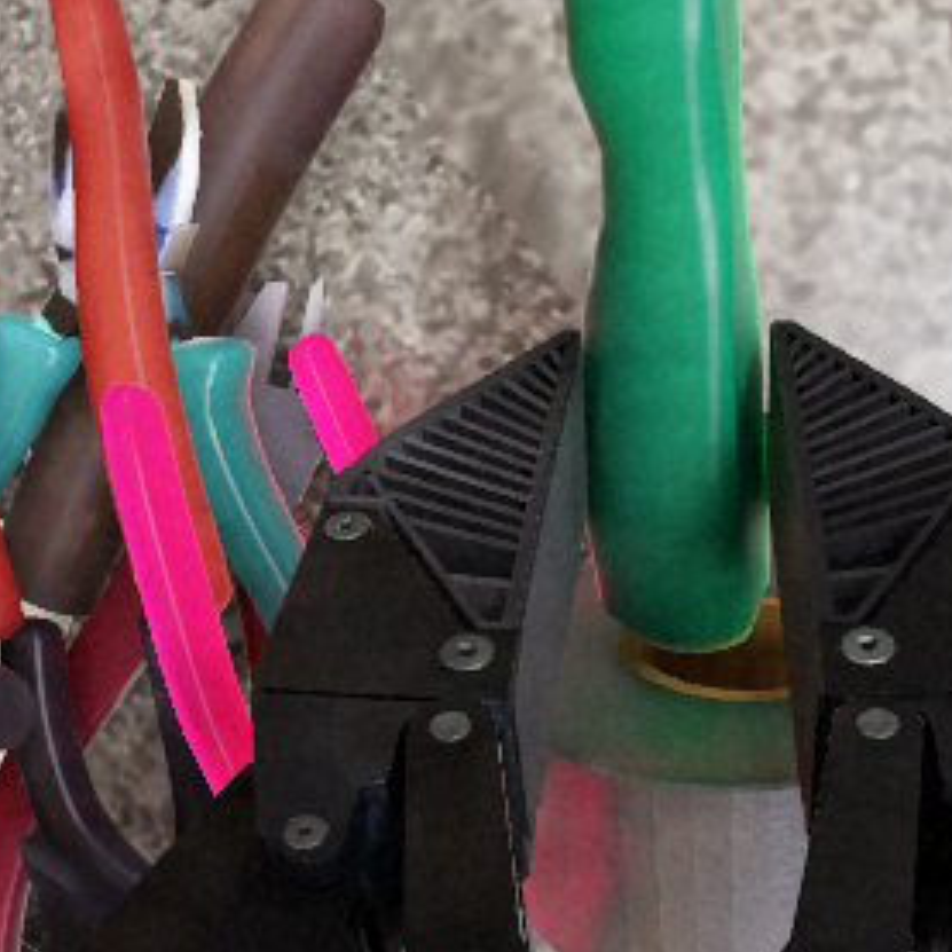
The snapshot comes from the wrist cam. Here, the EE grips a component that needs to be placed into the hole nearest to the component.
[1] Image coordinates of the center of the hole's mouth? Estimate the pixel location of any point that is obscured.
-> (738, 644)
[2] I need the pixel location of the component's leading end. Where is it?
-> (693, 633)
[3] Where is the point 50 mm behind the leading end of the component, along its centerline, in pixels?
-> (674, 308)
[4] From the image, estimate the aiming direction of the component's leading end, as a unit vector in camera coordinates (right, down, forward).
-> [0.07, 0.97, 0.22]
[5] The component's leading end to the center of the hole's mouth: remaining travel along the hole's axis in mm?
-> 2.1 mm
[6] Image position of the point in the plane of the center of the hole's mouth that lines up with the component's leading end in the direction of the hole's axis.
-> (694, 645)
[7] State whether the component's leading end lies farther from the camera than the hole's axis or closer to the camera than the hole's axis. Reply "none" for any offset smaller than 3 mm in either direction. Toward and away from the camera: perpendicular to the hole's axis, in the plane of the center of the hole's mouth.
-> none
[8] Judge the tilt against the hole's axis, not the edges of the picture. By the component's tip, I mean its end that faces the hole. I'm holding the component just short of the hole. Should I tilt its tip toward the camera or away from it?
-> Toward the camera.
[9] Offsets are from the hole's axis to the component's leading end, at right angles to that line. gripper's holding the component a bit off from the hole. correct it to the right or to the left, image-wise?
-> to the right
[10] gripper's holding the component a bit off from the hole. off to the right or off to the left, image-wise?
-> to the left
